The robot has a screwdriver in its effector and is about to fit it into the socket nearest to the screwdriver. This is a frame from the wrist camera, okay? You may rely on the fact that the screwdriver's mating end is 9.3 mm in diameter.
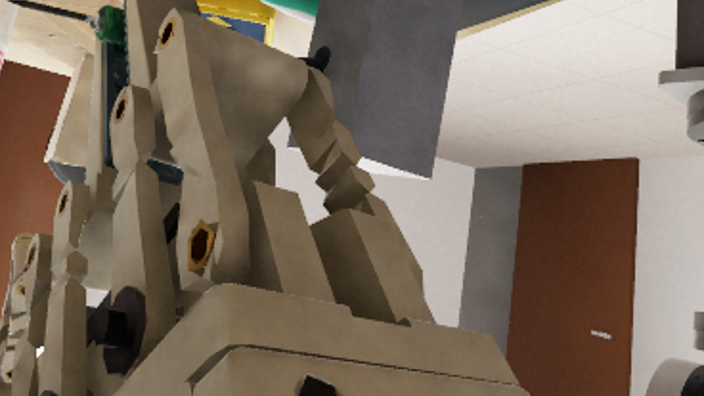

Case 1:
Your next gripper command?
Swing the screwdriver's tail end 6 degrees up in the image and 13 degrees away from the camera, pivoting on its leading end. Move the screwdriver 5.0 mm up in the image and 3.1 mm away from the camera. Then push it straight in.
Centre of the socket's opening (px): (321, 59)
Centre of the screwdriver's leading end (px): (315, 71)
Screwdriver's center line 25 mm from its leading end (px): (263, 59)
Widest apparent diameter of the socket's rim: 28 px
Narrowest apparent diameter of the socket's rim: 16 px
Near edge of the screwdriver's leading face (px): (324, 75)
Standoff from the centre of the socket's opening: 2.4 mm
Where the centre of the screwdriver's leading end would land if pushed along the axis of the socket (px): (320, 73)
